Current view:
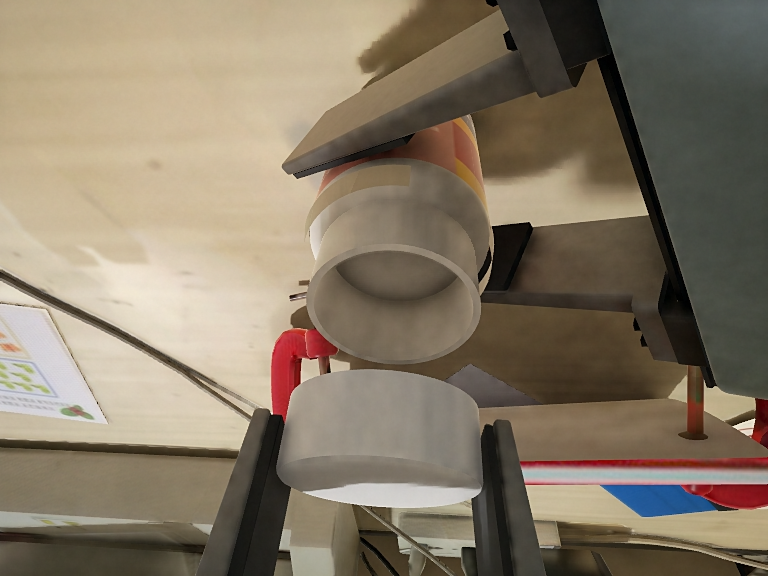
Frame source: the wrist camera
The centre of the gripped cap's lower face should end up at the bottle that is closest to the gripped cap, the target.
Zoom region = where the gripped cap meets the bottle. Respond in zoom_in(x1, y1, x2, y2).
zoom_in(210, 210, 560, 560)
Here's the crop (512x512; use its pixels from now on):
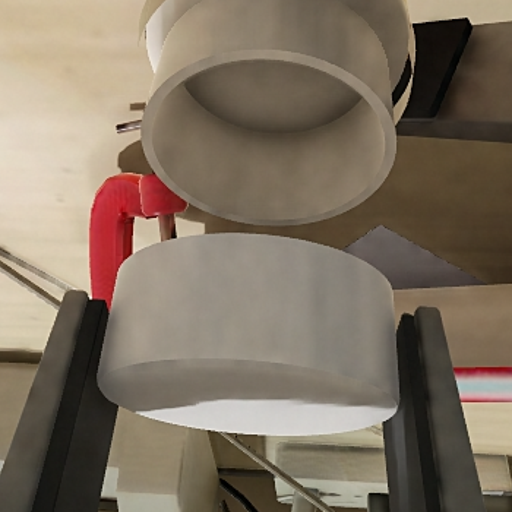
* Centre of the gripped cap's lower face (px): (253, 294)
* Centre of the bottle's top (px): (267, 150)
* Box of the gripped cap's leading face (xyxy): [117, 233, 393, 339]
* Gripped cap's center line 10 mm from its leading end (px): (250, 347)
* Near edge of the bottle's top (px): (274, 48)
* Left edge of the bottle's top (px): (139, 140)
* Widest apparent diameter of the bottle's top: 258 px
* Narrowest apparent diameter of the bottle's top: 177 px
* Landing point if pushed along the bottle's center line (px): (258, 230)

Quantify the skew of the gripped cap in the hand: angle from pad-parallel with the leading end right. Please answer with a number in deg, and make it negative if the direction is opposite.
1

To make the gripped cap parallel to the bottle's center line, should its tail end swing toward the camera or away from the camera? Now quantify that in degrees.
9° toward

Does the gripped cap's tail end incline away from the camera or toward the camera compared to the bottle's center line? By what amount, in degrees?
9° away

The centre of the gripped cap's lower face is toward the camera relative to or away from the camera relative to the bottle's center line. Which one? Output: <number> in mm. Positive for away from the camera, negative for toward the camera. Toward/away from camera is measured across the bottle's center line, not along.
24.6
